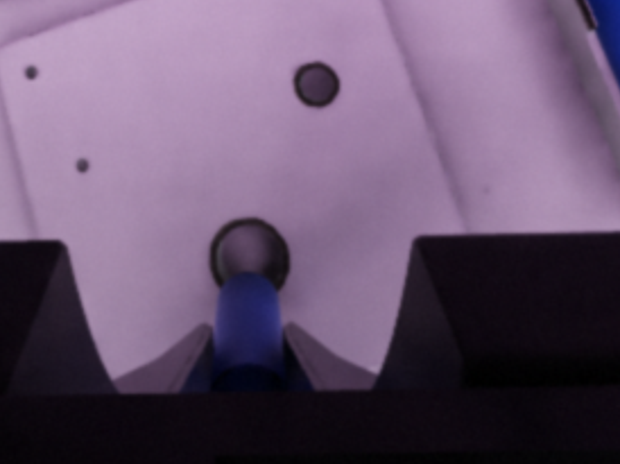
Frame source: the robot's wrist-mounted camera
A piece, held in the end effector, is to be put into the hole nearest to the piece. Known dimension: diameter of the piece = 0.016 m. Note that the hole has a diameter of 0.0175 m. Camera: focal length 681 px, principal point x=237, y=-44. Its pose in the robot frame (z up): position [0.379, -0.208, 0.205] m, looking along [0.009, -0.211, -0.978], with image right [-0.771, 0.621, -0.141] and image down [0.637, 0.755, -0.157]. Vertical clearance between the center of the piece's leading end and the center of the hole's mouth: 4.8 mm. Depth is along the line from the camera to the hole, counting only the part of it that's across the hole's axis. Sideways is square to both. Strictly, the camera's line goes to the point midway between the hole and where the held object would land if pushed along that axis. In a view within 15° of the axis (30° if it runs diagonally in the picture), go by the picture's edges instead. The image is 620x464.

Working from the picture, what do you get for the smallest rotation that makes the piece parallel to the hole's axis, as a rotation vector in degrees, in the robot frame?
[7, 4, 0]

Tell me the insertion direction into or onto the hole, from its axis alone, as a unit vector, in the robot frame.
[0.00, 0.00, -1.00]

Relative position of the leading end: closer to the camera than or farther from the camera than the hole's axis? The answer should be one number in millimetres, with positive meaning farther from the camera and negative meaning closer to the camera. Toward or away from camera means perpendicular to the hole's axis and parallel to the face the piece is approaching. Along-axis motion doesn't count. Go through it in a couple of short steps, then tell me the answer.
Leading end at x=247, y=303, hole at x=249, y=260
Gap along the axis ≈ 4.8 mm
Pushed straight in, it lands at x=250, y=297
Its miss has a component of 32.6 px farther from the camera
Scale that way ≈ 3.93 px/mm
Offset = 32.6 / 3.93 = 8.3 mm
So: +8.3

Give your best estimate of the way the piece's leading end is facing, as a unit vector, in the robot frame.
[0.07, -0.12, -0.99]

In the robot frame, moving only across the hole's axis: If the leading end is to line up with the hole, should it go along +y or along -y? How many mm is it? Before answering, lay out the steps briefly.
Move right ≈ -3.7 mm, along [-0.47, 0.88, 0.00]
Move farther from the camera ≈ -8.3 mm, along [0.88, 0.47, 0.00]
y: -3.7 × 0.88 + -8.3 × 0.47 = -7.2 mm
So: -y, 7.2 mm
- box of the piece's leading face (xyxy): [216, 270, 279, 336]
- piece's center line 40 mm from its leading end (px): x=249, y=384
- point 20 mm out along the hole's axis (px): x=239, y=284
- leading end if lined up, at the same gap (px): x=247, y=265
